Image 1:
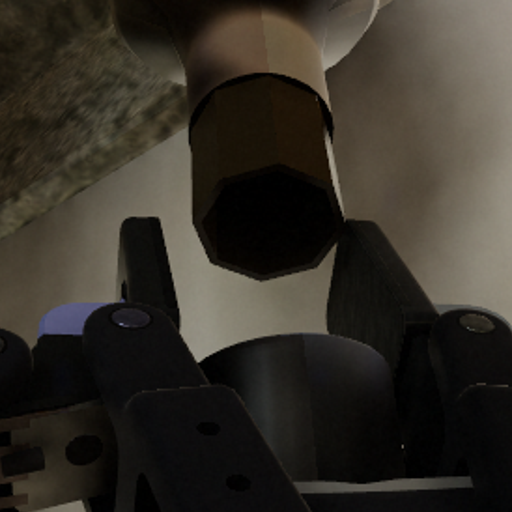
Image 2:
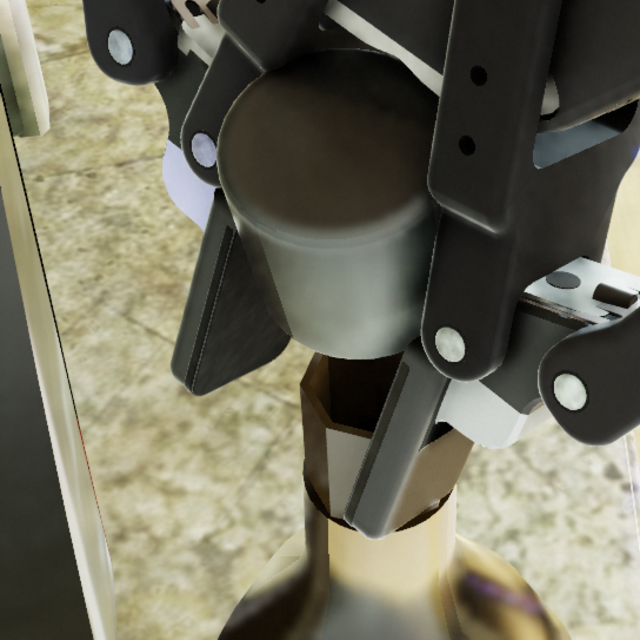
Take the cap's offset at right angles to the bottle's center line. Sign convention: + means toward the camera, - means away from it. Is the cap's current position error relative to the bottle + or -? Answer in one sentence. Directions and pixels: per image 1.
The error is -.
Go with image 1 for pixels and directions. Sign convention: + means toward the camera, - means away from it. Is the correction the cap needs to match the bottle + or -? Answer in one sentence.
The correction is +.
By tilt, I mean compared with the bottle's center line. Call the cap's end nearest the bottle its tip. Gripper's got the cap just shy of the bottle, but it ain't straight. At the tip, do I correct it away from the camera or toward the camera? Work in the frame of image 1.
Away
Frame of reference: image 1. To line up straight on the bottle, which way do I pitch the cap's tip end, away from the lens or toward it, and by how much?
Away from the lens, 13°
